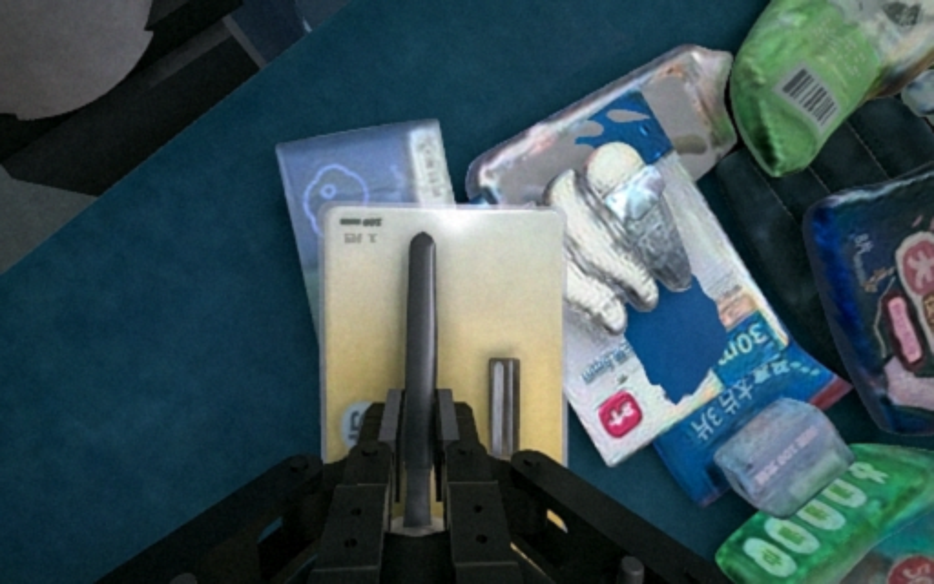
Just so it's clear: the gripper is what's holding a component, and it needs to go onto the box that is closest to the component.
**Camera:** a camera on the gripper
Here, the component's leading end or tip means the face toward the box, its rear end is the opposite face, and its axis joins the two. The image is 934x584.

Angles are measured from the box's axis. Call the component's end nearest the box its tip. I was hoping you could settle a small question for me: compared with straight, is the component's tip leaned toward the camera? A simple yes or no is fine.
No
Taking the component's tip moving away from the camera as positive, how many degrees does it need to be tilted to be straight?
-3.5°
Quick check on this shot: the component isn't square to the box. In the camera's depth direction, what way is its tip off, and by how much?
Away from the camera, 3.5°
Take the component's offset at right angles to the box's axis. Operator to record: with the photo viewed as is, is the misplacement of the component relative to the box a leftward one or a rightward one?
Rightward
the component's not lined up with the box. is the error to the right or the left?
to the right
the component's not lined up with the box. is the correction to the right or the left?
to the left
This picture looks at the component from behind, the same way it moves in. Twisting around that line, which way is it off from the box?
Clockwise.
